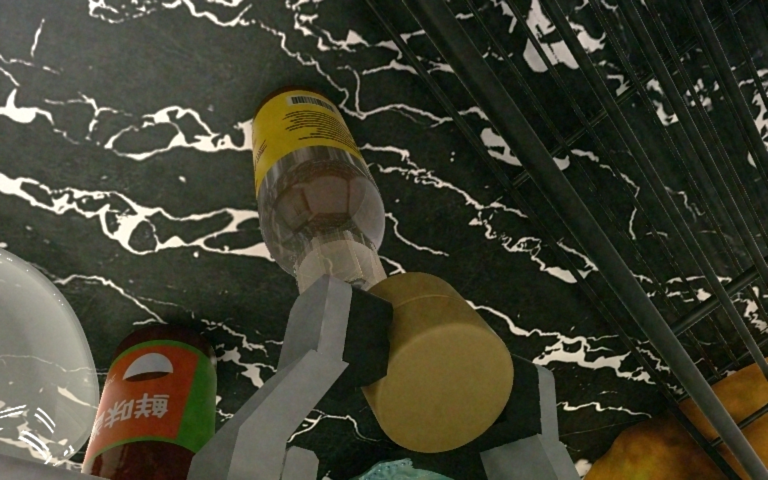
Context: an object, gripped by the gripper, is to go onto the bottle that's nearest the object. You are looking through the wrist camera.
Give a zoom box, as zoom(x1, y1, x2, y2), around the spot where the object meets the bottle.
zoom(230, 170, 530, 470)
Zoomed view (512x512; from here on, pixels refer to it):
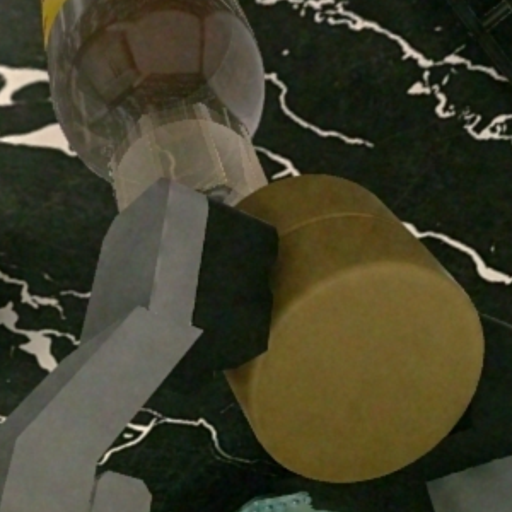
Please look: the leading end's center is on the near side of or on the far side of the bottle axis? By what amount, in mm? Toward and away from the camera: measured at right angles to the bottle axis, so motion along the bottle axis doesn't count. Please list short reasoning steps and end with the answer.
Leading end at [299, 273], bottle at [204, 245]
Gap along the axis ≈ 13.7 mm
Pushed straight on, it lands at [277, 218]
Its miss has a component of 1.9 px to the near side
Scale that way ≈ 5.6 px/mm
Offset = 1.9 / 5.6 = 0.3 mm
Answer: near side, 0.3 mm
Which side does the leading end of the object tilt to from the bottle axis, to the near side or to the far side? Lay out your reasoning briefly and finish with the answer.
If it were straight, the object would be seen about 39° from end-on
It's seen about 33° from end-on
Its rear end leans 39 - 33 = 6° to the near side, so its leading end points to the far side
Answer: far side
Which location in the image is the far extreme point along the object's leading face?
[327, 358]
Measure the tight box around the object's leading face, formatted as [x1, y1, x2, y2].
[193, 172, 400, 368]
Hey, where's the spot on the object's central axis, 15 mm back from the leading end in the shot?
[337, 329]
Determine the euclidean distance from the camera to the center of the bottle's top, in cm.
15.6 cm
